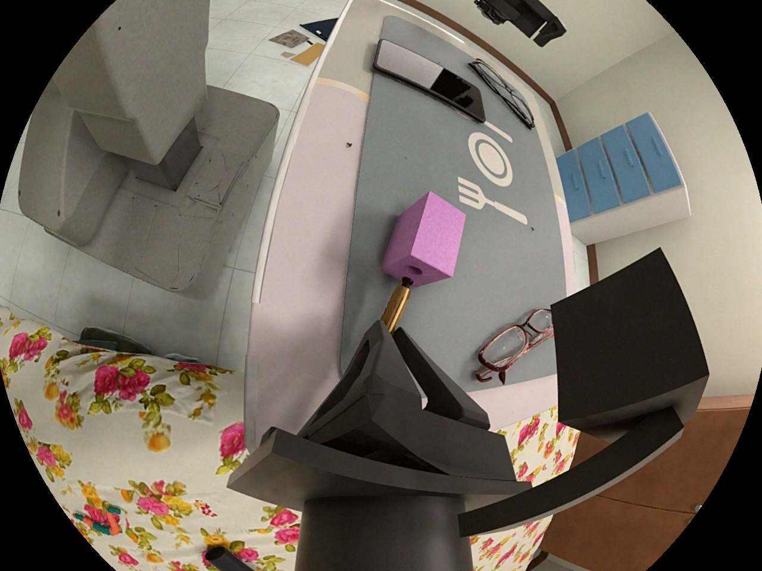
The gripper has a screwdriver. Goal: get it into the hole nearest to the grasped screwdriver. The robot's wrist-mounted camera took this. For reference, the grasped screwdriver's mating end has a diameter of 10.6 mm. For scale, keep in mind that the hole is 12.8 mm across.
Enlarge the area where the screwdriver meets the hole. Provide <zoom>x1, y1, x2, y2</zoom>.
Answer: <zoom>360, 250, 460, 350</zoom>
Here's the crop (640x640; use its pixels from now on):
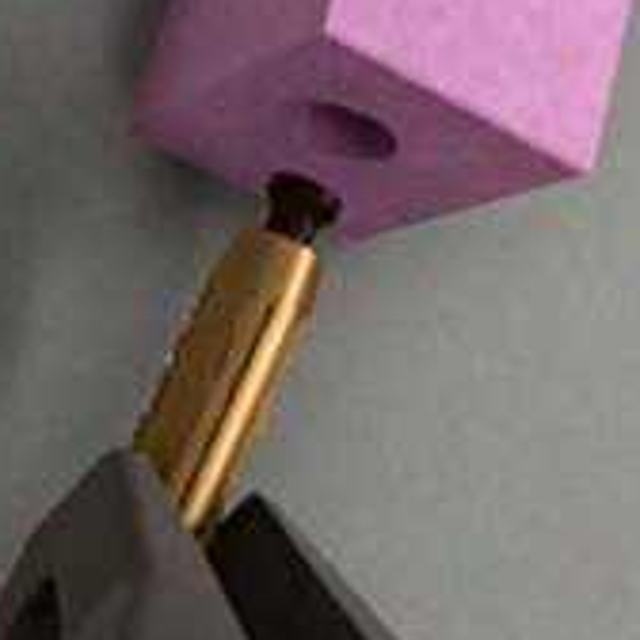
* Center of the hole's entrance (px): (336, 131)

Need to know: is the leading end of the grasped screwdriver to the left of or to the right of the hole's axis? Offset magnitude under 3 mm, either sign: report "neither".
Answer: neither

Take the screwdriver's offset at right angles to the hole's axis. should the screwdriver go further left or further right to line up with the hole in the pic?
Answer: further right
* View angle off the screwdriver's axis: 69°

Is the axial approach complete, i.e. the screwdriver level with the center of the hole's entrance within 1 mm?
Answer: No
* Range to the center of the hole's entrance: 16.9 cm

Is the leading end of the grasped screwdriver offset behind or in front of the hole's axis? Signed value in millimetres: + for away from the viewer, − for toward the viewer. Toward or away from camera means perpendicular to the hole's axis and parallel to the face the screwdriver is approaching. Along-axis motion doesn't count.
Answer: 2

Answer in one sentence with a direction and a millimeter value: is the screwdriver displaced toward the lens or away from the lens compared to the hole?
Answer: It is displaced 2 mm away from the lens.
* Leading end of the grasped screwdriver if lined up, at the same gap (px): (319, 187)
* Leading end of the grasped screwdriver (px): (307, 190)

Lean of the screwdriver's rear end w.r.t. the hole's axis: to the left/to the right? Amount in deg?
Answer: 7° left

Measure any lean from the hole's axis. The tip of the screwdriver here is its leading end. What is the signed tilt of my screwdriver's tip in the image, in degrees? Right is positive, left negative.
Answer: 7°
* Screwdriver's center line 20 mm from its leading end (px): (224, 371)
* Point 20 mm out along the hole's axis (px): (278, 319)
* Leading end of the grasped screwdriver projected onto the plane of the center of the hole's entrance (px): (324, 134)
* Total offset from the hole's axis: 2 mm
